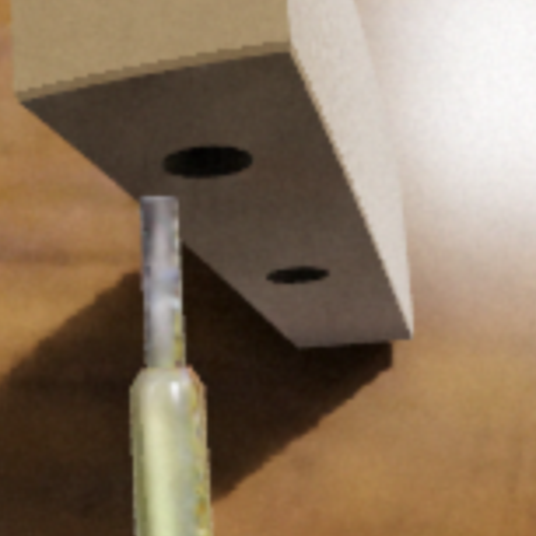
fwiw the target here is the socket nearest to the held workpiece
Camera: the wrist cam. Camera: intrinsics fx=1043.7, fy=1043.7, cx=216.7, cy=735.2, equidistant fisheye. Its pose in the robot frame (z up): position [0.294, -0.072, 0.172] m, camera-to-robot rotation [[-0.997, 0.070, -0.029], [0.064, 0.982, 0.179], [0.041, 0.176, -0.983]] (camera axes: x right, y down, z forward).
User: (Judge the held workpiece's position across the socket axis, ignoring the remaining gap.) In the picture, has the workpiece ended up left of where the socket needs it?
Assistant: Yes
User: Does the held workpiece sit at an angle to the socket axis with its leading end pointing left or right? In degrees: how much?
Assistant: right, 1°
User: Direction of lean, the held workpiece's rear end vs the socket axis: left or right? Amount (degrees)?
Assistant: left, 1°
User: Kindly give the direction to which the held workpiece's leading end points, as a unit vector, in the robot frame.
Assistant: [-0.02, -0.99, 0.13]
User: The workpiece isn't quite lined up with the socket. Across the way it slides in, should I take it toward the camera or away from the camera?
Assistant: toward
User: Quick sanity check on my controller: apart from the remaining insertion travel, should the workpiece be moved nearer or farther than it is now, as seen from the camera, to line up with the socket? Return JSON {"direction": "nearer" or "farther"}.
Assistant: {"direction": "nearer"}
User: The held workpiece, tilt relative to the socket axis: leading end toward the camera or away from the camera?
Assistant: toward
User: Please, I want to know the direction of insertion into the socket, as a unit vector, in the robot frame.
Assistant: [0.00, -1.00, 0.00]
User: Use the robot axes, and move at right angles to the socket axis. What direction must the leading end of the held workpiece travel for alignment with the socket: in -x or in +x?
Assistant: -x
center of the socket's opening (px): (207, 162)
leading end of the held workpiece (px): (158, 197)
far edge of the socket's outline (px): (207, 177)
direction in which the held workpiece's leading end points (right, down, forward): [-0.04, -0.95, -0.31]
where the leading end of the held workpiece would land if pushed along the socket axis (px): (156, 172)
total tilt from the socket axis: 8°
